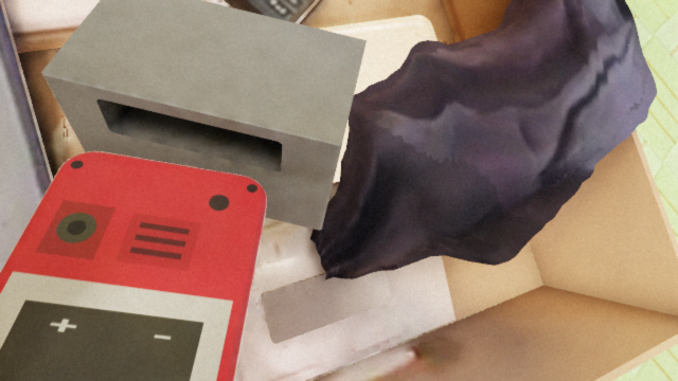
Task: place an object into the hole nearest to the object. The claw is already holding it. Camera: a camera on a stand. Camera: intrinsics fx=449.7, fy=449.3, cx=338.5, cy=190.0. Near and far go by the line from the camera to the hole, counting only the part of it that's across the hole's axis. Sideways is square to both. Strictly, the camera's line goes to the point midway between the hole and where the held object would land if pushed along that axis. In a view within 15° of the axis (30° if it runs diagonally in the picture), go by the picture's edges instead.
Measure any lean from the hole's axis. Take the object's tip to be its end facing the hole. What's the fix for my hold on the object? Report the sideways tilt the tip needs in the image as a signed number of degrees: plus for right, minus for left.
4.6°
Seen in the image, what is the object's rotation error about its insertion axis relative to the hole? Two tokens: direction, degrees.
clockwise 3.0
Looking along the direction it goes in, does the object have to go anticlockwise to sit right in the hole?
Yes
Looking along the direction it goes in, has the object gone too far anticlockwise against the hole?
No
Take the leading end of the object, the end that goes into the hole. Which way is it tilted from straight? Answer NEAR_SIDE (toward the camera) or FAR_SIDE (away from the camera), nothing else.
FAR_SIDE
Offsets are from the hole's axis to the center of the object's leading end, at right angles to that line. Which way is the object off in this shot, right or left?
It's off to the right.
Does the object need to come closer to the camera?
Yes.
